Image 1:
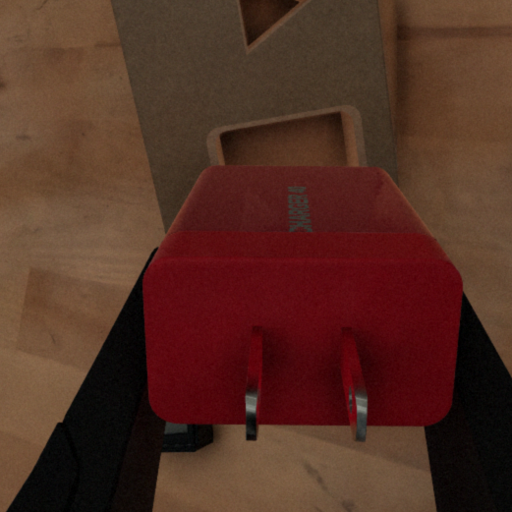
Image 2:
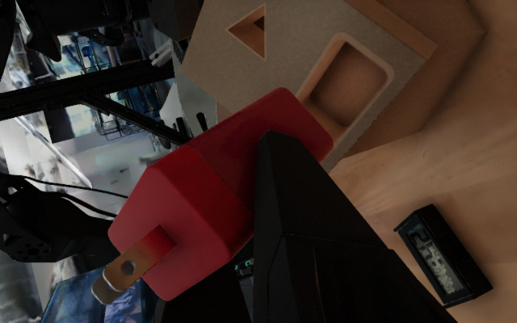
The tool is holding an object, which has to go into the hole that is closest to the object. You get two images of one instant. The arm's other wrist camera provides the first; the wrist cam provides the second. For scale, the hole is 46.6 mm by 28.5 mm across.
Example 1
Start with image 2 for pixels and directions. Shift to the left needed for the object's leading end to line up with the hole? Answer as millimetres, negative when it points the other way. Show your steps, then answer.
Leading end at (272, 149), hole at (334, 96)
Gap along the axis ≈ 57.1 mm
Pushed straight in, it lands at (328, 100)
Its miss has a component of 4.9 px to the left
Scale that way ≈ 2.06 px/mm
Offset = 4.9 / 2.06 = 2.4 mm
Answer: -2.4

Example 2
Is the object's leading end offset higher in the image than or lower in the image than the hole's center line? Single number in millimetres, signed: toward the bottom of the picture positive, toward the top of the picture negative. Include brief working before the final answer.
Leading end at (272, 149), hole at (334, 96)
Gap along the axis ≈ 57.1 mm
Pushed straight in, it lands at (328, 100)
Its miss has a component of 5.4 px toward the bottom of the picture
Scale that way ≈ 2.04 px/mm
Offset = 5.4 / 2.04 = 2.6 mm
Answer: +2.6

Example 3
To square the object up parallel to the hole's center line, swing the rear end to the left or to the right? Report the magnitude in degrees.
3 deg right

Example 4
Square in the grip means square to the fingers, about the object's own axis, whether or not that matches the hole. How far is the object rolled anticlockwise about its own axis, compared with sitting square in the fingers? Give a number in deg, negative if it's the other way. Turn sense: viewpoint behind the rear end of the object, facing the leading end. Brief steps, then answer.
Across its leading end, its midline runs from (247, 121) to (298, 177)
Square in the fingers, that would run from (247, 120) to (298, 177)
So it's rolled about 1° anticlockwise
Answer: +1

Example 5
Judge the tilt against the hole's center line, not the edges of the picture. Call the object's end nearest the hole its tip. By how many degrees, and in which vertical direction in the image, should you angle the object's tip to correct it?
3° down

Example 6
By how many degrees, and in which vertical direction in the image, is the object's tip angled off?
3° up

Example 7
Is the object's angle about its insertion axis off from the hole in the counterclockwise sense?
No.

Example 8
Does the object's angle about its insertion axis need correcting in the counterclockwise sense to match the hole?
Yes.

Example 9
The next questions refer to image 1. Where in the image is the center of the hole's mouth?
(289, 162)

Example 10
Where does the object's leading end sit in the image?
(294, 219)

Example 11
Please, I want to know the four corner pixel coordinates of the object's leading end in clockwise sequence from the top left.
(198, 163), (391, 165), (385, 272), (201, 271)

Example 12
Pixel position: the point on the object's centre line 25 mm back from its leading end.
(296, 261)

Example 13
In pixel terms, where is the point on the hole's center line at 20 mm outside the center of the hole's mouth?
(294, 178)

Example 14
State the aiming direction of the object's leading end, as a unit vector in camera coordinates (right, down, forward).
[0.00, -0.24, 0.97]

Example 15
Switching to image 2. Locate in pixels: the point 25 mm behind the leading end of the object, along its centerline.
(230, 184)

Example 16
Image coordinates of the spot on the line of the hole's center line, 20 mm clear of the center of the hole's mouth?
(318, 109)

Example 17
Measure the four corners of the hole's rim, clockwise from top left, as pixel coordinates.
(338, 35), (391, 75), (330, 148), (287, 113)

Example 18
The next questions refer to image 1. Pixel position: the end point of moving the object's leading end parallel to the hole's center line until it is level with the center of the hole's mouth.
(278, 161)
